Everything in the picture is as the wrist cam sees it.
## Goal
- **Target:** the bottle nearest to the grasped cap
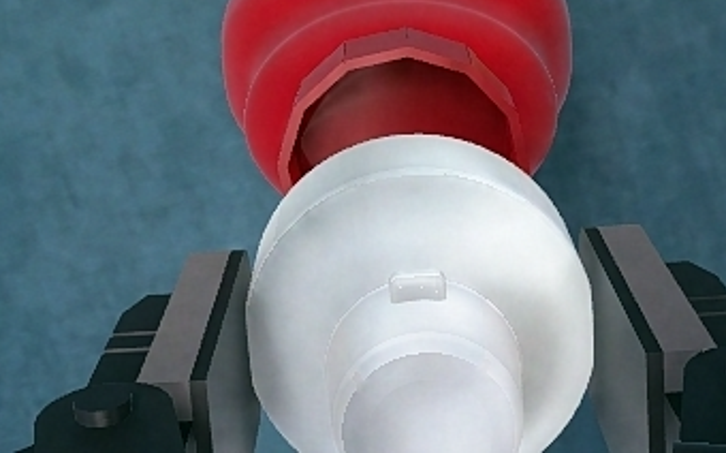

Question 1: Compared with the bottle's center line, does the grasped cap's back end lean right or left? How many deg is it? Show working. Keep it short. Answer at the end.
Leading end at (415, 288)
30 mm back along its center line: (426, 405)
If it were straight, that would be at (423, 404)
The difference has a component of 2.3 px right
At about 9.55 px/mm, that's 2.3 / 9.55 = 0.2 mm
Its back end leans asin(0.2 / 30) = 0° that way
Answer: 0°
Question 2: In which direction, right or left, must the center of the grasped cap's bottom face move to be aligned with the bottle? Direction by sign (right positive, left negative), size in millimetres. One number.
-0.4
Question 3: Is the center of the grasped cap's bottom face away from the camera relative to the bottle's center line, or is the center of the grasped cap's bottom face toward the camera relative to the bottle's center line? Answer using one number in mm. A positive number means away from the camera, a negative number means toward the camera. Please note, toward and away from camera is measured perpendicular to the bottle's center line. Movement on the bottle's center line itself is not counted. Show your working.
Leading end at (415, 288), bottle at (404, 170)
Gap along the axis ≈ 18.9 mm
Pushed straight on, it lands at (411, 234)
Its miss has a component of 64.3 px away from the camera
Scale that way ≈ 6.71 px/mm
Offset = 64.3 / 6.71 = 9.6 mm
Answer: 9.6
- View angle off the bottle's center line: 18°
